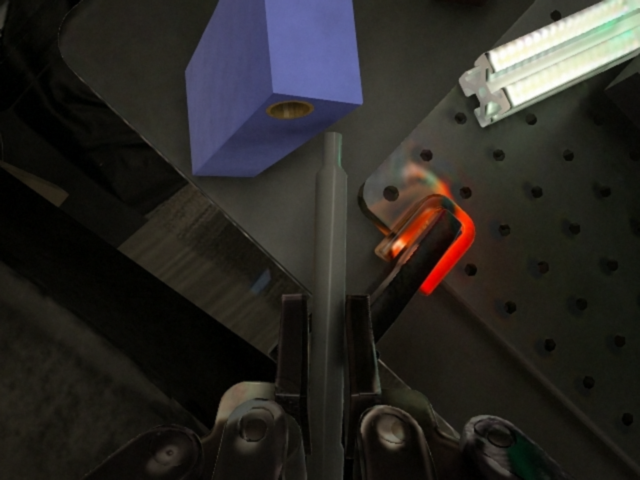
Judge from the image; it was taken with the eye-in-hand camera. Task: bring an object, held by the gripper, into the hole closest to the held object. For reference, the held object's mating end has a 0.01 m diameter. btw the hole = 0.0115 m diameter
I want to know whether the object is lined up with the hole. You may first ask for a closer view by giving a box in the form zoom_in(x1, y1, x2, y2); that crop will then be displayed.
zoom_in(240, 60, 420, 240)
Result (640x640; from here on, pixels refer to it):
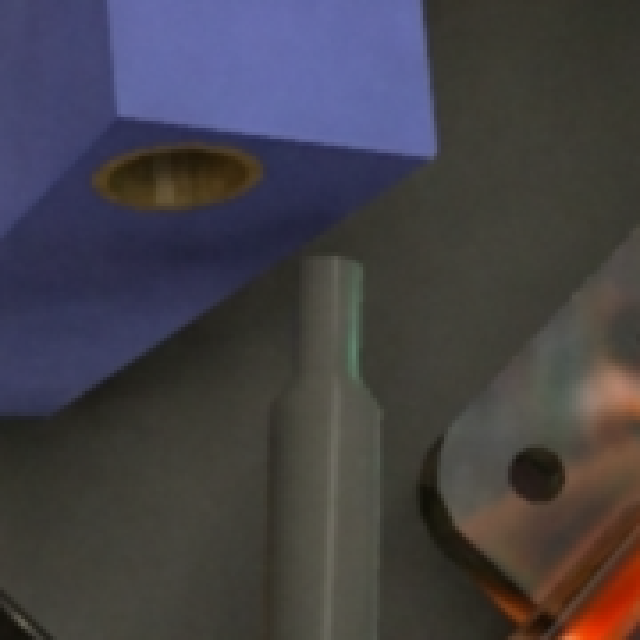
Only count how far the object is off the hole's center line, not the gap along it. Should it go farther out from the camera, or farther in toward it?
Farther in toward the camera, 12.5 mm.
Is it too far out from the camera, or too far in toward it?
Too far out from the camera, 12.5 mm.
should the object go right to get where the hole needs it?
no
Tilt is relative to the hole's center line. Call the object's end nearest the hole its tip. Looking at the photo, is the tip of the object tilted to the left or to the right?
To the right.
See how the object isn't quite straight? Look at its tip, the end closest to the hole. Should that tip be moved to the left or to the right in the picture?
Left
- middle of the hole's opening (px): (177,178)
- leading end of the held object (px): (327,267)
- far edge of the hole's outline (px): (183,203)
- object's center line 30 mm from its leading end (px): (320,599)
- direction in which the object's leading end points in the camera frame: [0.03, -0.99, 0.10]
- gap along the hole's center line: 4.6 mm
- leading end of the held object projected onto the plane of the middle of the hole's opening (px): (322,217)
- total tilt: 7 degrees
